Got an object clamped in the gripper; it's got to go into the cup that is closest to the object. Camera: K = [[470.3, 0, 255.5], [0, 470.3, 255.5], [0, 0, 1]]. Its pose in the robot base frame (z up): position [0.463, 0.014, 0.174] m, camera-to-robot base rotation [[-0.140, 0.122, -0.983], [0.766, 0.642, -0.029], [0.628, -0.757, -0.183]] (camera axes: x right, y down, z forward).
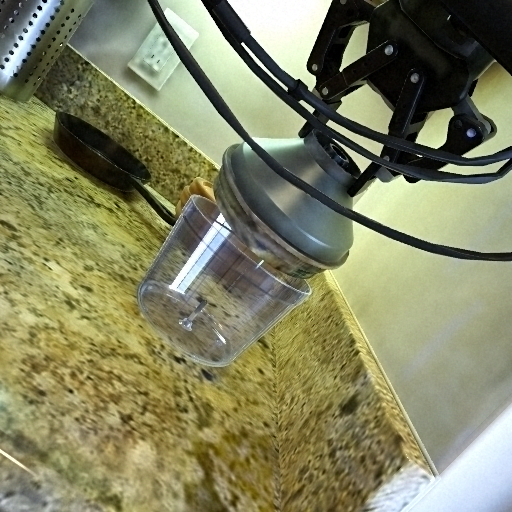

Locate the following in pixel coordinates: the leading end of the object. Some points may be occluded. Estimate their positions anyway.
(268, 223)
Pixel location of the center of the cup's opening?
(252, 243)
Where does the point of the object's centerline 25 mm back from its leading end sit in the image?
(287, 204)
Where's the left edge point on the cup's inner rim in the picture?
(195, 196)
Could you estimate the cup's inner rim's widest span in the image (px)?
149
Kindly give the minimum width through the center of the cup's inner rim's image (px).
25
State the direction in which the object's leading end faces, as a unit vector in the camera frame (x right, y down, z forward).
[-0.64, 0.62, 0.46]
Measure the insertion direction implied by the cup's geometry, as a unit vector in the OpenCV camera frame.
[-0.63, 0.76, 0.18]
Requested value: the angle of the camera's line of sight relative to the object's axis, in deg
66
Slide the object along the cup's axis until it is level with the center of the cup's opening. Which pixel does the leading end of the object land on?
(252, 243)
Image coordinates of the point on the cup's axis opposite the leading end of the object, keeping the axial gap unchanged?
(268, 223)
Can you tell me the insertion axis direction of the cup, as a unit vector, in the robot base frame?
[0.00, 0.00, -1.00]
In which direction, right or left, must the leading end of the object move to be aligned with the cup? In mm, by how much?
0.2 mm right
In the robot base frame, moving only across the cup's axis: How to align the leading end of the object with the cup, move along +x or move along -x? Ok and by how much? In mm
Unclear from this view: probably between 9.0 mm -x and 12.0 mm +x. A closer look or another angle would help.
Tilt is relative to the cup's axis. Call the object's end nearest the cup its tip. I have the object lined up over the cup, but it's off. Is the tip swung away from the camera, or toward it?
Away from the camera.
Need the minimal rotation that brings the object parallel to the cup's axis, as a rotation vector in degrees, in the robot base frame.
[6, -17, 0]
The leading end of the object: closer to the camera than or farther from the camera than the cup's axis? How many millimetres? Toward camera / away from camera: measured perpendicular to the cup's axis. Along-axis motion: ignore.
Unclear from this view: probably between 10.0 mm closer and 12.0 mm farther. A closer look or another angle would help.
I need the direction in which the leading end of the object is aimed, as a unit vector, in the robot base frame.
[-0.29, -0.11, -0.95]
